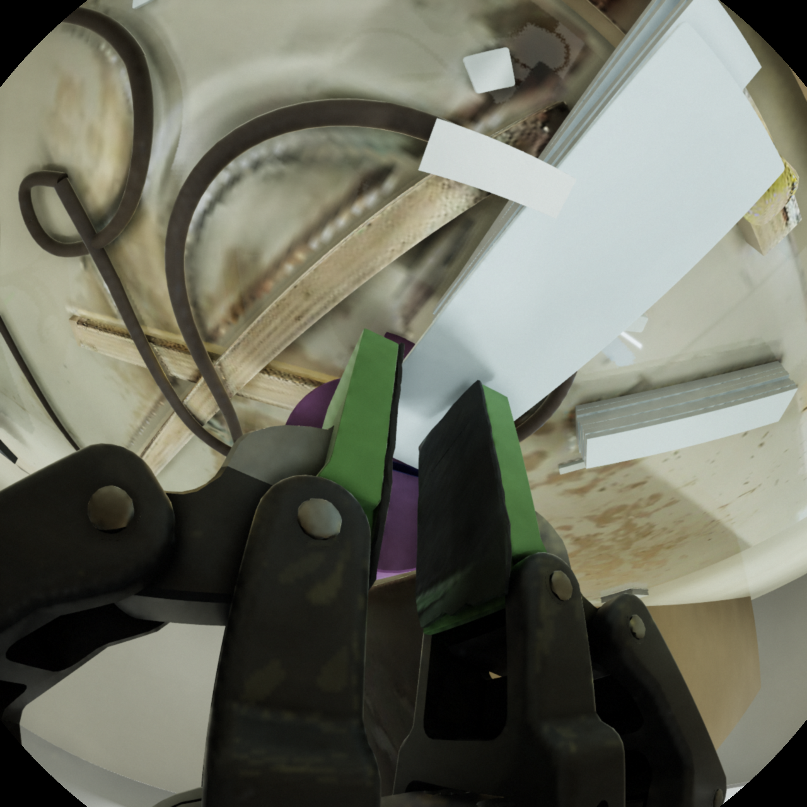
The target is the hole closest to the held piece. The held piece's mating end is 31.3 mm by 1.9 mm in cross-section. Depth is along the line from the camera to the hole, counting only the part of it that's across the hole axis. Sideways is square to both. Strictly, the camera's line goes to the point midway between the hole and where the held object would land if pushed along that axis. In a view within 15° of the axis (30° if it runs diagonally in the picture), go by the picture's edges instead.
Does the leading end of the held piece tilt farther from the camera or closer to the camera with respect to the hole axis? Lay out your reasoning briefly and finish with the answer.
If it were straight, the held piece would be seen about 36° from end-on
It's seen about 41° from end-on
Its tail end leans 41 - 36 = 5° farther from the camera, so its leading end points closer to the camera
Answer: closer
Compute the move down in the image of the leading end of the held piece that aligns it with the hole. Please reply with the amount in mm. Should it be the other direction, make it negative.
0.3
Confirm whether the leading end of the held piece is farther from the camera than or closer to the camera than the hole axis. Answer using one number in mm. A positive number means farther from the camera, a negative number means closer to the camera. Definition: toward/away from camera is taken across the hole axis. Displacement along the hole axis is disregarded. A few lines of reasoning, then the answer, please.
Leading end at [394, 456], hole at [387, 464]
Gap along the axis ≈ 2.2 mm
Pushed straight in, it lands at [391, 459]
Its miss has a component of 5.6 px farther from the camera
Scale that way ≈ 2.71 px/mm
Offset = 5.6 / 2.71 = 2.1 mm
Answer: 2.1
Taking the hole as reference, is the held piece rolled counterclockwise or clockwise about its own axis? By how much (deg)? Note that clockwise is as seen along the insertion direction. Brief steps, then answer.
Across its leading end, its midline runs from [348, 434] to [437, 476]
Matched to the hole, that would run from [346, 440] to [437, 470]
So it's rolled about 8° clockwise
Answer: clockwise, 8°
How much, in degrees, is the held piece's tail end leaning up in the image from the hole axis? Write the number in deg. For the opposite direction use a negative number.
1
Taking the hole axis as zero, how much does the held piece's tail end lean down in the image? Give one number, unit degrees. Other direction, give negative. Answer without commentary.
-1
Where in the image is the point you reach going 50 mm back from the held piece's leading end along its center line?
[506, 344]
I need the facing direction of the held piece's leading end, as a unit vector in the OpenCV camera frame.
[-0.48, 0.56, 0.67]
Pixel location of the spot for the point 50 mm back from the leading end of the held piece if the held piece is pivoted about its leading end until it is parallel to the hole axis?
[503, 353]
